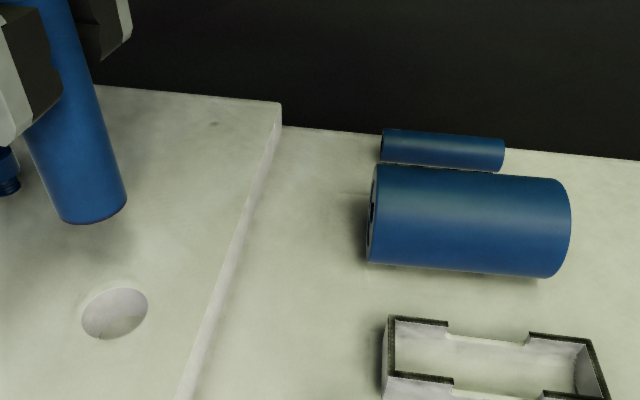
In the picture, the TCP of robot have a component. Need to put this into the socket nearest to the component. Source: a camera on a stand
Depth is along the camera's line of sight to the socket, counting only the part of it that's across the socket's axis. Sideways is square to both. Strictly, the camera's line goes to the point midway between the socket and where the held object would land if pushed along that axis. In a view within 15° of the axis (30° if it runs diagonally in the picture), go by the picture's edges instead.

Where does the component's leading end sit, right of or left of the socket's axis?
Right
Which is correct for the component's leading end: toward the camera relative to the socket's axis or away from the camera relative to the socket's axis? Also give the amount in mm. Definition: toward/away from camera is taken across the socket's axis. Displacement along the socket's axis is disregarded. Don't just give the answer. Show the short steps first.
Bottom at (93, 204), socket at (115, 311)
Gap along the axis ≈ 32.9 mm
Pushed straight in, it lands at (124, 291)
Its miss has a component of 14.9 px away from the camera
Scale that way ≈ 2.74 px/mm
Offset = 14.9 / 2.74 = 5.4 mm
So: Away, 5.4 mm
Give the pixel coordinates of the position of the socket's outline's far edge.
(107, 290)
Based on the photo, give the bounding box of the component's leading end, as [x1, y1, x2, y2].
[56, 183, 127, 226]
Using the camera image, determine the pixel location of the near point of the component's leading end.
(100, 223)
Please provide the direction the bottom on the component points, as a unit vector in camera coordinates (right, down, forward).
[-0.02, 0.77, 0.64]
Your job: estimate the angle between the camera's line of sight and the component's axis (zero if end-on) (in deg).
54°
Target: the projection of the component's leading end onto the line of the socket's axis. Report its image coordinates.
(79, 224)
